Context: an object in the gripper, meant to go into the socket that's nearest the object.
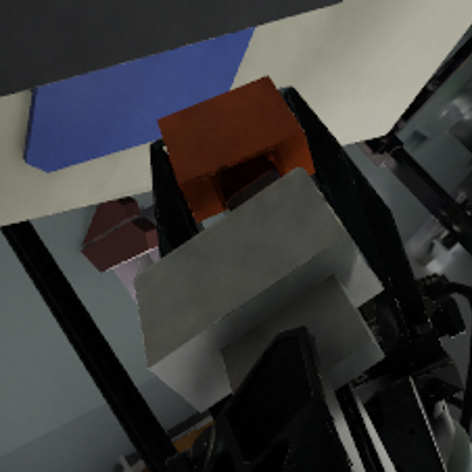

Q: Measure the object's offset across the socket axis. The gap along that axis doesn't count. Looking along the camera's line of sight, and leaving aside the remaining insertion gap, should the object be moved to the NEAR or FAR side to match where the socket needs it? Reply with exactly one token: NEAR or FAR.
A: NEAR
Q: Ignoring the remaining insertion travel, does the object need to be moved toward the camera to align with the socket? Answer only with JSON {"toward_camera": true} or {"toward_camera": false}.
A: {"toward_camera": true}
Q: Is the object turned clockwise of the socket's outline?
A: No.
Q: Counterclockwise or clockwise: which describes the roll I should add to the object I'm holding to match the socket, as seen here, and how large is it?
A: Clockwise, 13.5°.
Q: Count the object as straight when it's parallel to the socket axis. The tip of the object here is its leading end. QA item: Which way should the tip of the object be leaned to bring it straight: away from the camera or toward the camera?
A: The tip should be leaned 7.0° toward the camera.
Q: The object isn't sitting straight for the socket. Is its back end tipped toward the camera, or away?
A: Toward
